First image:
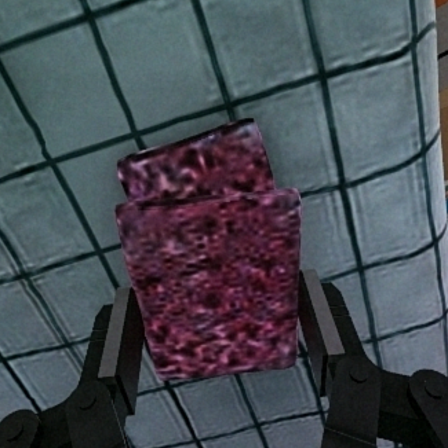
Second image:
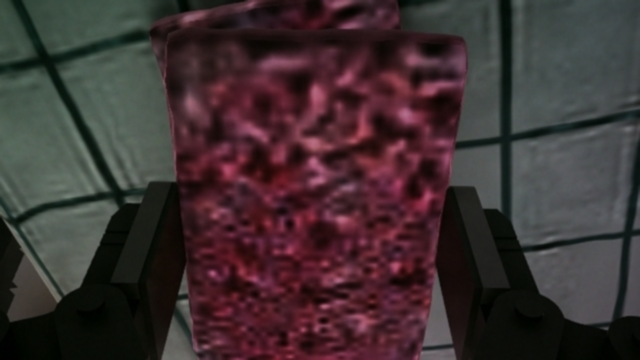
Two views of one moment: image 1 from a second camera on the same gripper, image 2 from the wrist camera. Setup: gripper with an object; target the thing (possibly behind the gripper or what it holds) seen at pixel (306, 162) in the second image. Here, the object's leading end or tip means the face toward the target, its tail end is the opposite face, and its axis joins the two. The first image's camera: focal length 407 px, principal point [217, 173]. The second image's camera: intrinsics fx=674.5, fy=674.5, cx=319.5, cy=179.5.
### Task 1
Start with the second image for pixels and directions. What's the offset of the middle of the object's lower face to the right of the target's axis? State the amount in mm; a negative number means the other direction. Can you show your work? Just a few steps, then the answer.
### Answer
Leading end at [311, 215], target at [306, 162]
Gap along the axis ≈ 27.6 mm
Pushed straight on, it lands at [311, 144]
Its miss has a component of 4.3 px to the right
Scale that way ≈ 3.68 px/mm
Offset = 4.3 / 3.68 = 1.2 mm
Final answer: +1.2

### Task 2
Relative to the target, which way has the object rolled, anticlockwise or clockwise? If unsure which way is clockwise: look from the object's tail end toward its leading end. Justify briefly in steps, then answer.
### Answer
Across its leading end, its midline runs from [181, 212] to [440, 218]
Matched to the target, that would run from [187, 235] to [440, 195]
So it's rolled about 12° clockwise
Final answer: Clockwise

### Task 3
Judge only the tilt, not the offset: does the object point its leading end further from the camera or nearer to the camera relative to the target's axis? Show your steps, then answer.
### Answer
If it were straight, the object would be seen about 44° from end-on
It's seen about 36° from end-on
Its tail end leans 44 - 36 = 8° nearer to the camera, so its leading end points further from the camera
Final answer: Further

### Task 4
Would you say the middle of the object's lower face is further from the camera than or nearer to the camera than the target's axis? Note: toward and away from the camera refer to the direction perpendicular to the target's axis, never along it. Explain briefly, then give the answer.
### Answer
The second image: leading end at [311, 215], target at [306, 162]
The first image: leading end at [218, 292], target at [218, 239]
Let g be the gap along the axis, d the offset away from the second image's camera, and s the offset to the right in the second image
s ≈ 1.2 mm
In the second image it looks 12.6 mm out along the axis: 0.63 g + 0.77 d = 12.6
In the first image it looks 20.3 mm out along the axis: 0.54 g - 0.84 d + 0.06 s = 20.3
Solving: g = 27.7 mm, d = -6.3 mm
Final answer: Nearer

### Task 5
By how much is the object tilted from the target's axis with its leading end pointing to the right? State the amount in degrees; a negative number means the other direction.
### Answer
+1
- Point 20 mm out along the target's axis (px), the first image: [219, 266]
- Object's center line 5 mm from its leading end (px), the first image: [219, 302]
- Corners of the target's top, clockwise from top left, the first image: [109, 164], [256, 118], [309, 302], [188, 333]
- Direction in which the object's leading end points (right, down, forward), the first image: [-0.05, -0.52, 0.85]
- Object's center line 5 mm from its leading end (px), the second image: [311, 228]
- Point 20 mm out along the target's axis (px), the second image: [306, 212]
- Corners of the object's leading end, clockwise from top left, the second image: [161, 21], [468, 29], [419, 355], [196, 351]
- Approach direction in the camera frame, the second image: [-0.01, -0.65, 0.76]
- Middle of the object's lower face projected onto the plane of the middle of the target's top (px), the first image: [217, 251]

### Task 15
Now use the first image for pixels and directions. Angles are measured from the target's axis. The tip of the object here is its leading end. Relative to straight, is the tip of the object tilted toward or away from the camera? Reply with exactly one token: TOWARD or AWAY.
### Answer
TOWARD

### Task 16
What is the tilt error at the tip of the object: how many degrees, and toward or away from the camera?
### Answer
8° toward the camera
